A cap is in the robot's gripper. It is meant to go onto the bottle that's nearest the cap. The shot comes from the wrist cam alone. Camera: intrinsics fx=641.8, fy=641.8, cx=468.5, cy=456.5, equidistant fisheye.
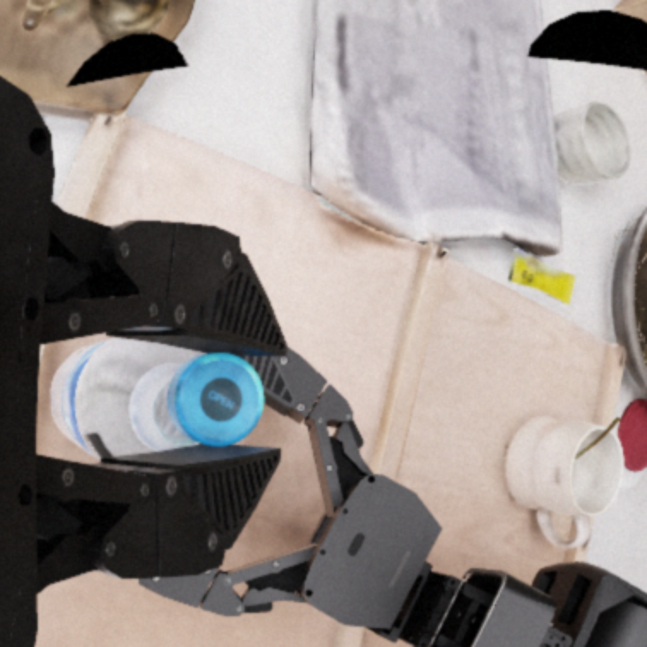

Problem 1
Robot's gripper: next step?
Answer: Swing the cap's rear end 7° farther from the camera, pivoting on its leading end. Shift the cap 5.3 mm down in the image and 7.4 mm closer to the camera. Then push it straight on.

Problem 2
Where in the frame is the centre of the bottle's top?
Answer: (184, 410)

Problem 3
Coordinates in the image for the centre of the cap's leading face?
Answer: (210, 398)

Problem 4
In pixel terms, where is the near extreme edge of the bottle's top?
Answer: (150, 406)

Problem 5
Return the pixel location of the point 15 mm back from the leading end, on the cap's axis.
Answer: (219, 399)

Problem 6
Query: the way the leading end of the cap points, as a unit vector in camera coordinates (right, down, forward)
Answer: [-0.58, -0.10, 0.81]

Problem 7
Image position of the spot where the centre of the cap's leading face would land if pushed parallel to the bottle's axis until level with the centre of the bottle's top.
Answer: (206, 398)
